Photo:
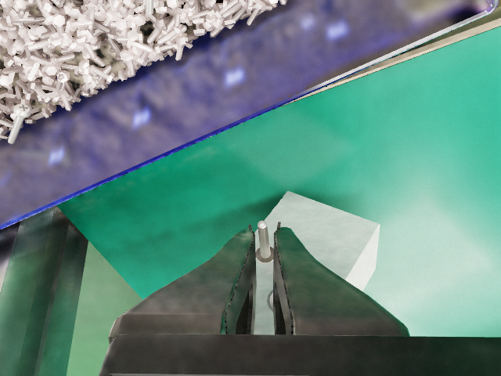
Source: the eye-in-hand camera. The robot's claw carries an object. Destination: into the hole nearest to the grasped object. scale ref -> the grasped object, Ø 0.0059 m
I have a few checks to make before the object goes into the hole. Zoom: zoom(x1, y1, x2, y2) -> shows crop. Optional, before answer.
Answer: zoom(190, 170, 350, 330)
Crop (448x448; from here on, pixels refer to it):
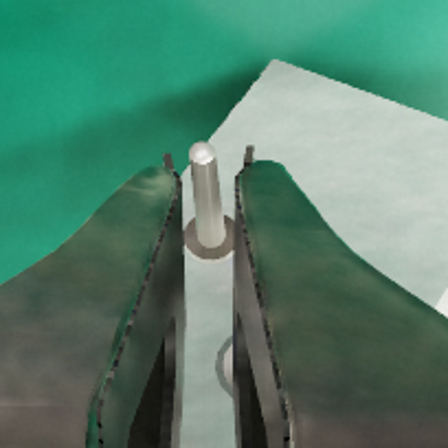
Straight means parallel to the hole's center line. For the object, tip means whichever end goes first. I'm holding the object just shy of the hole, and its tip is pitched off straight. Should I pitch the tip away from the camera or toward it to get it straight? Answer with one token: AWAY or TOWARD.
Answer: TOWARD
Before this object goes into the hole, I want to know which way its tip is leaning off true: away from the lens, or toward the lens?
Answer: Away from the lens
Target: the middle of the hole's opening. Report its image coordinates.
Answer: (266, 364)
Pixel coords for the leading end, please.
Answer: (212, 245)
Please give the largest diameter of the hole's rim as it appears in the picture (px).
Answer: 87 px
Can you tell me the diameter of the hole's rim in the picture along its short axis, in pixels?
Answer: 71 px
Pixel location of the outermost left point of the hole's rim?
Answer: (222, 368)
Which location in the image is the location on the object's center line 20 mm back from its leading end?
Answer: (201, 145)
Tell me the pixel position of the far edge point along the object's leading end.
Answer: (210, 221)
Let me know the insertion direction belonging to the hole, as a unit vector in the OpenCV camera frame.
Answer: [0.08, 0.72, 0.69]
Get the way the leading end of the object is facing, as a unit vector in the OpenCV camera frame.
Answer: [0.07, 0.59, 0.81]
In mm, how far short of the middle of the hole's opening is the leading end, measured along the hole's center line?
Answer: 22.5 mm
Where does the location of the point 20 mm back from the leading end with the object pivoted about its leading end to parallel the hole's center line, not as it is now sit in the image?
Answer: (200, 117)
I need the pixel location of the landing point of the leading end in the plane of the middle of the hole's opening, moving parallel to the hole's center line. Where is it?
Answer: (224, 368)
